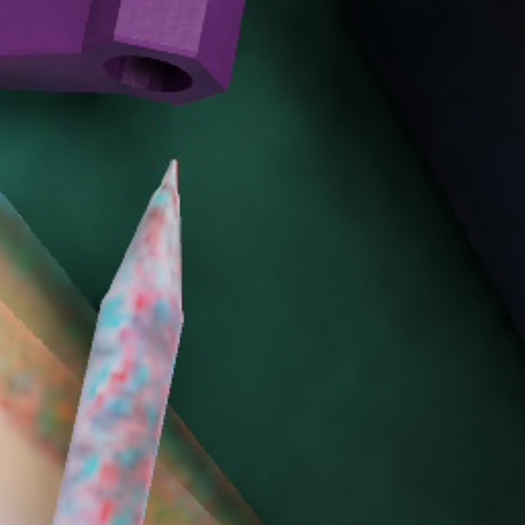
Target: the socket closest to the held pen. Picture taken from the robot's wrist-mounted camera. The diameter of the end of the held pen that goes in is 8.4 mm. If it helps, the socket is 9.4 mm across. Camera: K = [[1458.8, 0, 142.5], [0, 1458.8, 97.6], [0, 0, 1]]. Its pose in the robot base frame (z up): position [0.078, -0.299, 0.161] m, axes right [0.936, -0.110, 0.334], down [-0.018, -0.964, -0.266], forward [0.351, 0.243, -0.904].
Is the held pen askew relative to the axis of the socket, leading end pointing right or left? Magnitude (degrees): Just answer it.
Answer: 0 degrees
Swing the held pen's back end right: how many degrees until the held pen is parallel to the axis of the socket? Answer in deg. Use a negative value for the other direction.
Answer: 0
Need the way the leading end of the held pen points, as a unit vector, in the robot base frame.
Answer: [0.32, 0.95, 0.01]
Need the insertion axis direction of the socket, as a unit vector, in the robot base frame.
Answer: [0.32, 0.95, 0.00]
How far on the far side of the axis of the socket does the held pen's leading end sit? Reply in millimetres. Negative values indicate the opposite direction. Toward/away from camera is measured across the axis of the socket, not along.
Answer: 3
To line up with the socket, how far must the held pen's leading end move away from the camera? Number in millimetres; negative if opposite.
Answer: -3
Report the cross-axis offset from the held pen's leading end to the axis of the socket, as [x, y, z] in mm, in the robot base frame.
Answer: [-4.7, 1.6, 1.3]
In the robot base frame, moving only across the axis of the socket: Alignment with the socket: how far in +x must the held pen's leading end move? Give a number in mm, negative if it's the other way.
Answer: -5
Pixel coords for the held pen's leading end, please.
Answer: (174, 160)
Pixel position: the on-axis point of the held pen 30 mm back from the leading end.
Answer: (114, 449)
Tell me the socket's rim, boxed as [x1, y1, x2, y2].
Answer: [104, 55, 192, 92]
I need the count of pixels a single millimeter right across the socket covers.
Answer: 9.6
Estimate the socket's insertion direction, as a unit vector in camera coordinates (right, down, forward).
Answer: [0.19, -0.92, 0.34]
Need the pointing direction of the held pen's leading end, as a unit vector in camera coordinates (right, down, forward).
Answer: [0.20, -0.92, 0.33]
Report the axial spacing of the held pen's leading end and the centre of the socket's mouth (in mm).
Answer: 8 mm
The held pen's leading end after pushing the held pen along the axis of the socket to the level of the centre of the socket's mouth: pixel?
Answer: (187, 91)
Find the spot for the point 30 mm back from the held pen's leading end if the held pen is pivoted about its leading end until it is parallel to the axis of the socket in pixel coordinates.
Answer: (116, 450)
